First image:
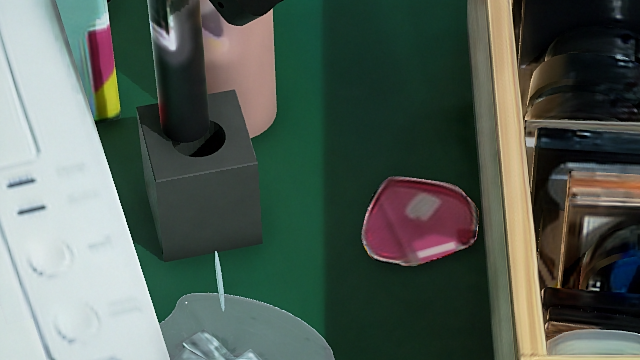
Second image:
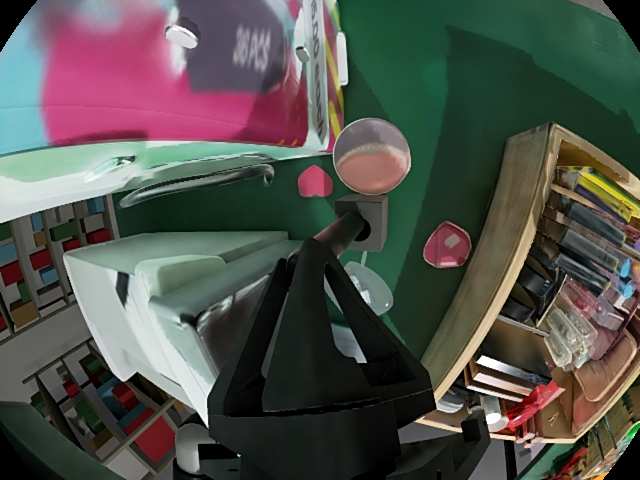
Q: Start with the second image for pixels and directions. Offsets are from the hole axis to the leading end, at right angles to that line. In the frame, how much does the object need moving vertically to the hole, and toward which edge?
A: 6.0 mm, toward the bottom edge

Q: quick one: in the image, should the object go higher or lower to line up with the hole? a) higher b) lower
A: b

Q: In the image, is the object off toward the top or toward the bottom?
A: Top

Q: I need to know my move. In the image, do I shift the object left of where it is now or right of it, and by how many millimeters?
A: Right of it, 4.0 mm
